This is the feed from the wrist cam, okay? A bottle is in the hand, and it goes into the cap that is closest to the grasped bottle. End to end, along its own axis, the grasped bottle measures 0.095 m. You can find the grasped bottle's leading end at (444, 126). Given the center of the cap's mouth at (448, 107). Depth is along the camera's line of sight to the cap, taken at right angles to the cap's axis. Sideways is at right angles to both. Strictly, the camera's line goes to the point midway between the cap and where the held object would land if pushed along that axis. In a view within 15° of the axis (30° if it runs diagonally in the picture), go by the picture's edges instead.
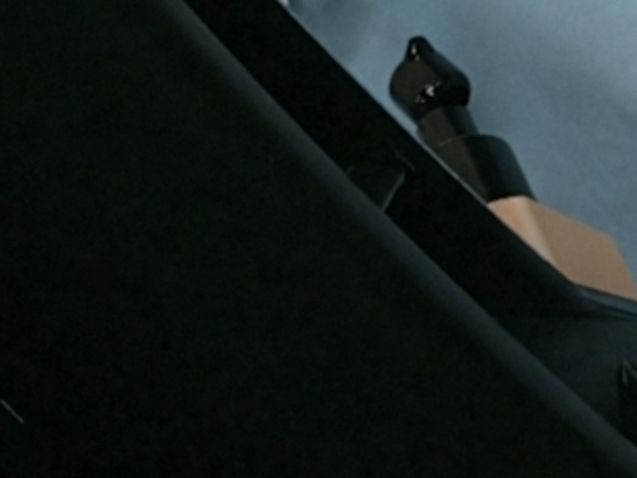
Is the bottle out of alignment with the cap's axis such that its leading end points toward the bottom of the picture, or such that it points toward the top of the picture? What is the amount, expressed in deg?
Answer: up, 18°

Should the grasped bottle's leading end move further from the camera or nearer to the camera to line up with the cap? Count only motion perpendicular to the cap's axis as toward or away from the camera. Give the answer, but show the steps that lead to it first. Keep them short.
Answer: Leading end at (444, 126), cap at (448, 107)
Gap along the axis ≈ 9.6 mm
Pushed straight in, it lands at (414, 97)
Its miss has a component of 31.4 px nearer to the camera
Scale that way ≈ 2.92 px/mm
Offset = 31.4 / 2.92 = 10.8 mm
Answer: further

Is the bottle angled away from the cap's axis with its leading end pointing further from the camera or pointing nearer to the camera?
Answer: further

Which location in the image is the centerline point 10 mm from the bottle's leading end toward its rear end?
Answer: (461, 166)

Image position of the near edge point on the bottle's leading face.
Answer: (430, 111)

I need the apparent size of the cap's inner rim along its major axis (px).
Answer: 54 px

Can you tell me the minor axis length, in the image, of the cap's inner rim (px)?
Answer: 30 px

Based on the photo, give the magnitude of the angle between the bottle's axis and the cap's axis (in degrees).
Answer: 20°
